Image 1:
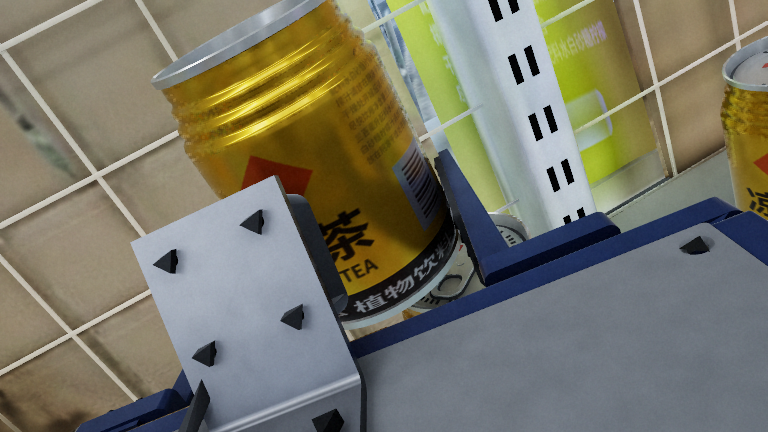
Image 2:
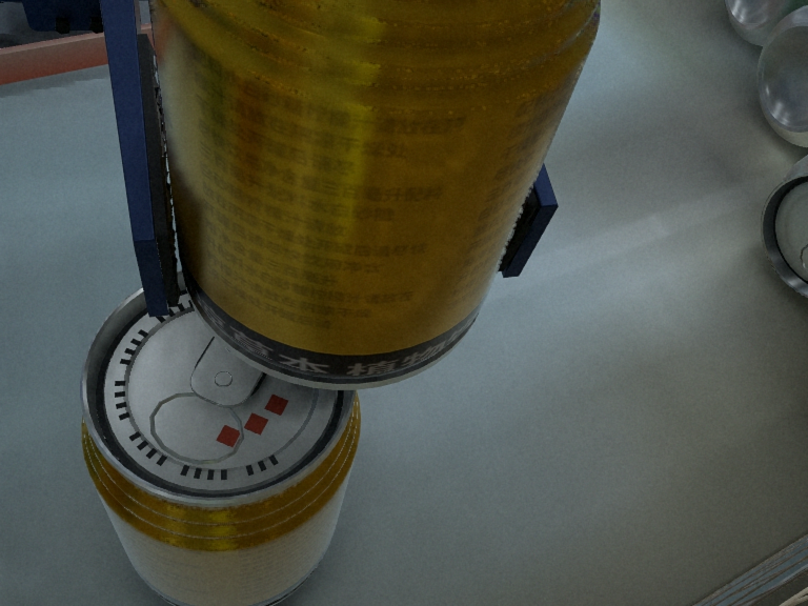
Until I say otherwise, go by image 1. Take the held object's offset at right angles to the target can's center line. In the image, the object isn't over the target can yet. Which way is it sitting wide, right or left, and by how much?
Left, 28.2 mm
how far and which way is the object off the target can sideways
28.2 mm left
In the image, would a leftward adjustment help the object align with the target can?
No
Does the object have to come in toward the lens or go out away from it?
out
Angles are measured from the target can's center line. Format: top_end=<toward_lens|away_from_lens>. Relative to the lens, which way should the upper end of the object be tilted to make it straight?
top_end=away_from_lens
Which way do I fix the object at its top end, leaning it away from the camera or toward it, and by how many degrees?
Away from the camera, 2°
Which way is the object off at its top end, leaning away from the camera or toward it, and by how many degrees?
Toward the camera, 2°
